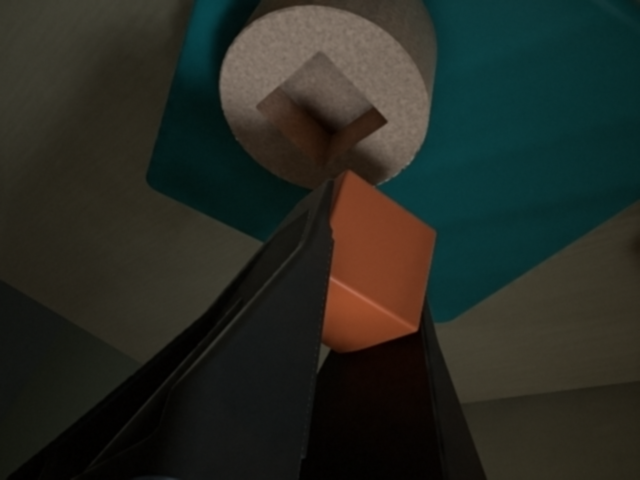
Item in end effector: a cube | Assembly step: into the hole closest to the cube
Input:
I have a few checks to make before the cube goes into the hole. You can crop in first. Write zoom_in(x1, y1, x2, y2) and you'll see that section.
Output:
zoom_in(180, 0, 570, 390)
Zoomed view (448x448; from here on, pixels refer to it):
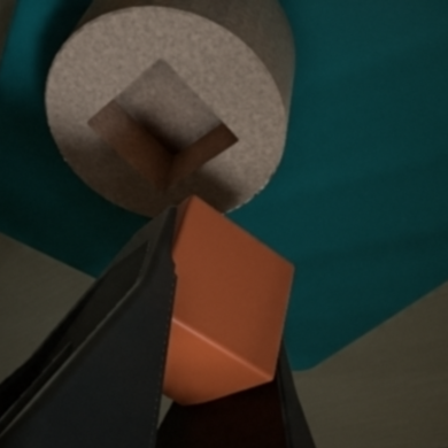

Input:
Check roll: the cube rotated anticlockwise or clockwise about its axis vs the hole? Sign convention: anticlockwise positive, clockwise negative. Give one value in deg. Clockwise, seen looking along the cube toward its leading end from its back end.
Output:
9

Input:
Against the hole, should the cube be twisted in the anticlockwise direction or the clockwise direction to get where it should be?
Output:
clockwise

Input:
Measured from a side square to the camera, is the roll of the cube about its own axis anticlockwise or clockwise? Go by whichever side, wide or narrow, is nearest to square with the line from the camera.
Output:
clockwise

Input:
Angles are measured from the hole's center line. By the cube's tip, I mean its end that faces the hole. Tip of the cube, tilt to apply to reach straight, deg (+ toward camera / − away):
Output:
-6°

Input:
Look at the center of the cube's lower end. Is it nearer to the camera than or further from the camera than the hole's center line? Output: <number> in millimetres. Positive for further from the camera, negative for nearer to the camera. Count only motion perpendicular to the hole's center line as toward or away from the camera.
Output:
3.3

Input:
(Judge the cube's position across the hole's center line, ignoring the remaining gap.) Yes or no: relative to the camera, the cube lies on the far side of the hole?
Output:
Yes

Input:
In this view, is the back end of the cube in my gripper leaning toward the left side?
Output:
Yes

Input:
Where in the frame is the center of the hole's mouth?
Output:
[161, 131]

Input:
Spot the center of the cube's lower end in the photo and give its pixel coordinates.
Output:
[205, 256]

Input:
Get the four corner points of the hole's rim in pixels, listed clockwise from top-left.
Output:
[85, 122], [161, 56], [240, 140], [161, 192]

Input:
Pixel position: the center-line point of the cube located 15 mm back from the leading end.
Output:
[189, 308]

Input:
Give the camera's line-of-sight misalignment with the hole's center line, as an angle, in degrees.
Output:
37

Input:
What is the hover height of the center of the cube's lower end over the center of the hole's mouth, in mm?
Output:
36.5

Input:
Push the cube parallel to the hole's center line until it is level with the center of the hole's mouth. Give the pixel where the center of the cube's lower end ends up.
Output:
[227, 161]
